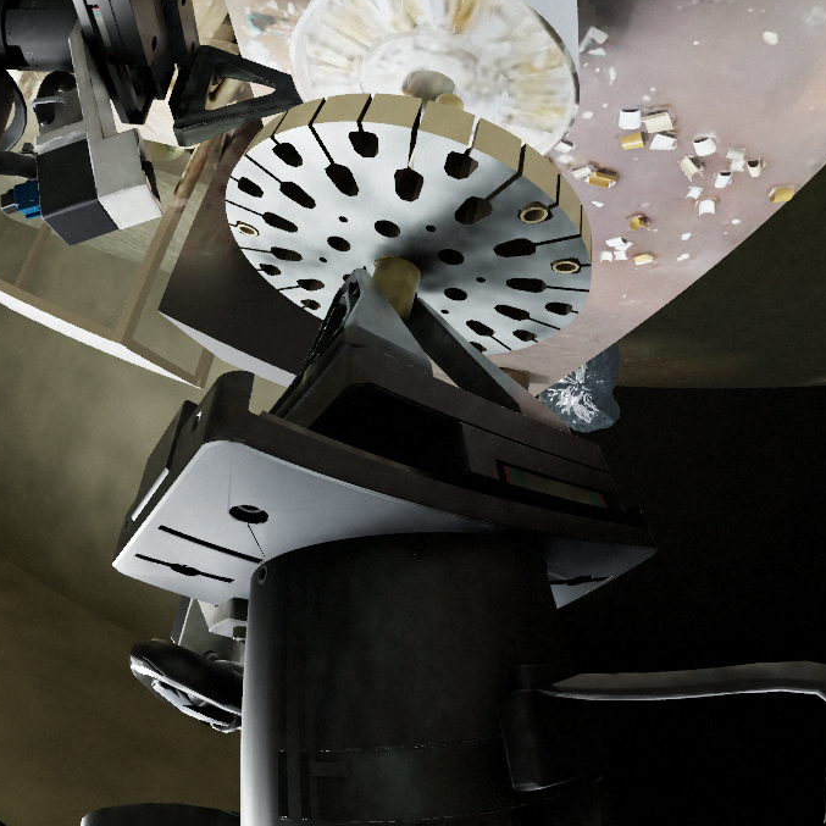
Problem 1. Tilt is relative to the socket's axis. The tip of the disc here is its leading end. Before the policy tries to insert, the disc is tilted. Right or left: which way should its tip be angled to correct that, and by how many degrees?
Left, 3 degrees
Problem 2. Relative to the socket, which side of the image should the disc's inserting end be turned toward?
Left
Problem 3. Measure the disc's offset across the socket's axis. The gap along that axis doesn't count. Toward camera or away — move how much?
2 mm toward the camera.
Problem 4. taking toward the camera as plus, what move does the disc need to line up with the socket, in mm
+2 mm
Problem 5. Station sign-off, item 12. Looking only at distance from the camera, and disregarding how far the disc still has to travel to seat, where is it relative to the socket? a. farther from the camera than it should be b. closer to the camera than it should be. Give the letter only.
a
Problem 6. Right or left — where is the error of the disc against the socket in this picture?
Right
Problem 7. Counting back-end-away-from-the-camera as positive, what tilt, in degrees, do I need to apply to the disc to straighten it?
10 degrees
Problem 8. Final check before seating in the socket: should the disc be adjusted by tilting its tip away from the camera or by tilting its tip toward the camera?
It should be adjusted by tilting its tip 10° toward the camera.
